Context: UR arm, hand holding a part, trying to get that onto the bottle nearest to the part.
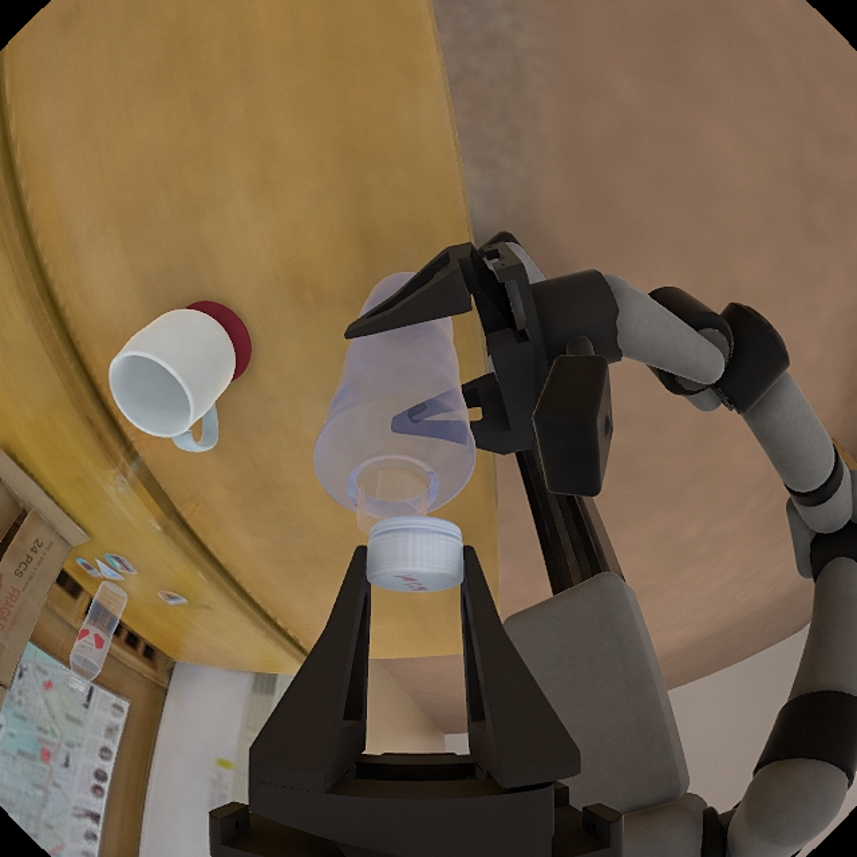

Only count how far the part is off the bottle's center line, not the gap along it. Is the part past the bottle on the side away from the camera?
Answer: No
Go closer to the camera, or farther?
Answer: Farther.
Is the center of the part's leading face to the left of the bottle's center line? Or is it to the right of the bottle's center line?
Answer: right
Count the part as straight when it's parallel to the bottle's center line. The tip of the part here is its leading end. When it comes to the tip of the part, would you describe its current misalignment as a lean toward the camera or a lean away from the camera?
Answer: Toward
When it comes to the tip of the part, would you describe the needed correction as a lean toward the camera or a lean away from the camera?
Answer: Away
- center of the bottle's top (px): [391, 522]
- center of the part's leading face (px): [415, 532]
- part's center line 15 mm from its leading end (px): [415, 573]
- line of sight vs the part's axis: 70°
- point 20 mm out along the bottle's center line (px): [389, 567]
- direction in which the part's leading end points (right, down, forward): [0.00, -0.81, 0.58]
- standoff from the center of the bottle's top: 7.4 mm
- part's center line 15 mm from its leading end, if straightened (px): [415, 568]
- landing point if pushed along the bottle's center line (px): [415, 516]
